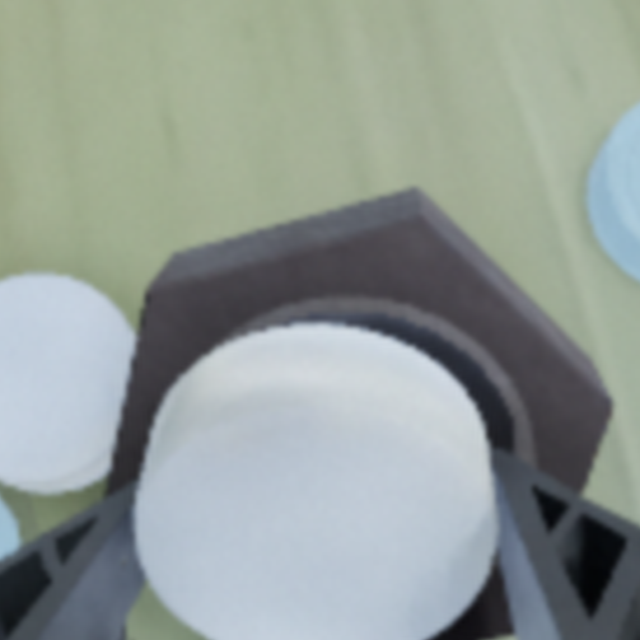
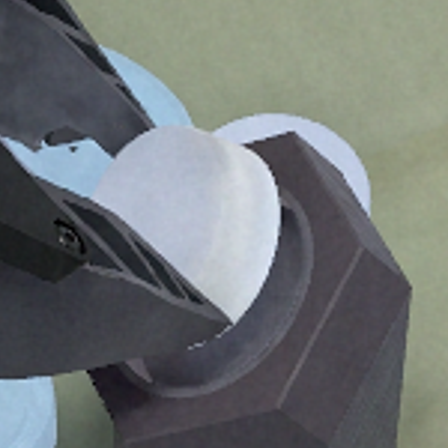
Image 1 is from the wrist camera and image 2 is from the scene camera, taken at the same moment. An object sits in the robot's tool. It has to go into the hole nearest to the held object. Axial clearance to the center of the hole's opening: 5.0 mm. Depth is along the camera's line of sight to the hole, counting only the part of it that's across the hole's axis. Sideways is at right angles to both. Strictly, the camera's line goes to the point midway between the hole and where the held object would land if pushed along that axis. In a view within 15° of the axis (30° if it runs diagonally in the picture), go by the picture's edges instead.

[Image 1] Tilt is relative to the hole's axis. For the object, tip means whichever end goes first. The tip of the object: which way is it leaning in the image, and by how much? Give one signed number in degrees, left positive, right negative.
3°
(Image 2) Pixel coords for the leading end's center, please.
(205, 246)
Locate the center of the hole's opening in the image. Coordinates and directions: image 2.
(207, 284)
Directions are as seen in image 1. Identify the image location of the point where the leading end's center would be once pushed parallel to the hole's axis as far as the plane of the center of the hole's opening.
(321, 444)
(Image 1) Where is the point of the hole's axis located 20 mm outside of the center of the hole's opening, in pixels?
(338, 577)
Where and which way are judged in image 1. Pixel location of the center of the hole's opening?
(348, 475)
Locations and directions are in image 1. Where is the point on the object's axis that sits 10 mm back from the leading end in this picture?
(315, 536)
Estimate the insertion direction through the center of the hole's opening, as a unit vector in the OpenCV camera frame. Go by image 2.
[0.53, 0.44, 0.73]
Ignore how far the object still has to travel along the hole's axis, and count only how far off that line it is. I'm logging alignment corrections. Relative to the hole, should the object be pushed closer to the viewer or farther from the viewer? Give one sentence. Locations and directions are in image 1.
It should be pushed farther from the viewer.
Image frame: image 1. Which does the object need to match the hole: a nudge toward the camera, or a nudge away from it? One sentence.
It needs a nudge away from the camera.
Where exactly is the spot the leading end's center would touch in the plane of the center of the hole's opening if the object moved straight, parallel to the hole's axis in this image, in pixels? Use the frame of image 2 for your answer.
(223, 260)
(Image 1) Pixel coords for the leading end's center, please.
(318, 465)
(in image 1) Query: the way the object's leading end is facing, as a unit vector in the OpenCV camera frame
[0.06, -0.45, 0.89]
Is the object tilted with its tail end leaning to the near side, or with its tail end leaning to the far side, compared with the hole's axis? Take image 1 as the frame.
far side
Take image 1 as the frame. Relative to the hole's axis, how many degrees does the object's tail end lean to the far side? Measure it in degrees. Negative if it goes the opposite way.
14
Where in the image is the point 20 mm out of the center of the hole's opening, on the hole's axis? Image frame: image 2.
(135, 228)
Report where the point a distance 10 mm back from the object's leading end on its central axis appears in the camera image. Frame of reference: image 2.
(158, 227)
